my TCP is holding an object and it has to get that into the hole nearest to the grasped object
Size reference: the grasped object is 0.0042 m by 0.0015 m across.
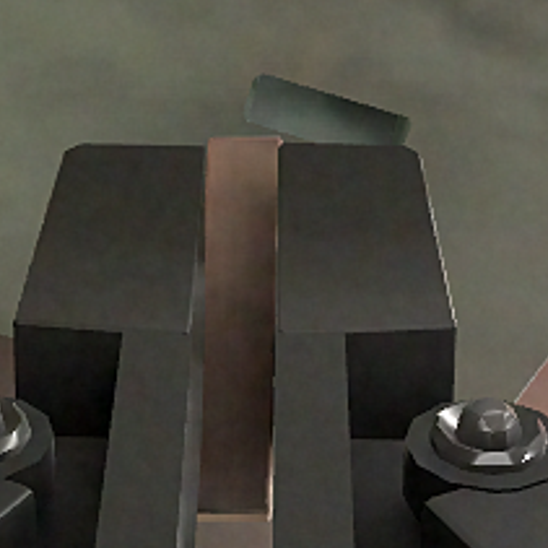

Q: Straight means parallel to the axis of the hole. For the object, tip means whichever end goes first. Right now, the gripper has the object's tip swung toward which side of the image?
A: Left

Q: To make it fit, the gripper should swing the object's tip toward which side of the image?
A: Right

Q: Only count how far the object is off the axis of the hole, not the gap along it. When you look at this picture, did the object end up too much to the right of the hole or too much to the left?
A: left

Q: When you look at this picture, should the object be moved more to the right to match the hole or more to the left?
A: right

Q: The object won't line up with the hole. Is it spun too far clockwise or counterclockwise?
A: It's spun 13° too far counterclockwise.

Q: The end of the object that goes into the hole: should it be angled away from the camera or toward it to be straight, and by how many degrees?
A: Toward the camera, 3°

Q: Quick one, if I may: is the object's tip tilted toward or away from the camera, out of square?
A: Away
